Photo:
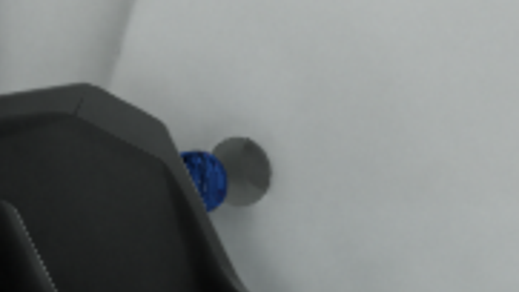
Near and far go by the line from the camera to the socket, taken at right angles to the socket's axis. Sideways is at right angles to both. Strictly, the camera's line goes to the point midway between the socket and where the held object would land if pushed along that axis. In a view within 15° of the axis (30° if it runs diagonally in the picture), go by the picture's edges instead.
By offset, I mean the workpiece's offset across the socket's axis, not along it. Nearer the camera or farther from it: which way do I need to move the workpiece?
Nearer the camera.

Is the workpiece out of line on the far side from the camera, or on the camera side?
On the far side from the camera, 4 mm.
